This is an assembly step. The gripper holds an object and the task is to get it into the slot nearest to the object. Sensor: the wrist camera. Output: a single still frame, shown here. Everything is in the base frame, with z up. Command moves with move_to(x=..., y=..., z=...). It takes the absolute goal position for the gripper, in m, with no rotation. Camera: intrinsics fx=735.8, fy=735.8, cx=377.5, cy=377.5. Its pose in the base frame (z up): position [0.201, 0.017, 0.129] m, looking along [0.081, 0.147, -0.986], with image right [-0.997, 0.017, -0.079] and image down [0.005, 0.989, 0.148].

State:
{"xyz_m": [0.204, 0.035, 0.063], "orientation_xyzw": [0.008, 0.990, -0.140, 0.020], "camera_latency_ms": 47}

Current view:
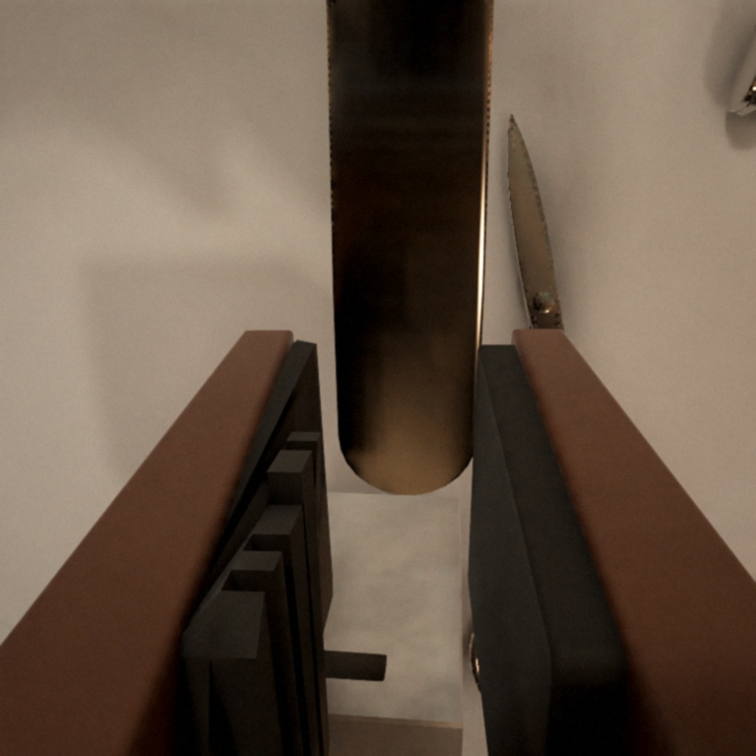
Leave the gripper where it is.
move_to(x=0.204, y=0.035, z=0.063)
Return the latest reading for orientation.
[0.008, 0.990, -0.140, 0.020]
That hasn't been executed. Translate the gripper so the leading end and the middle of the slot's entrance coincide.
move_to(x=0.213, y=0.054, z=0.061)
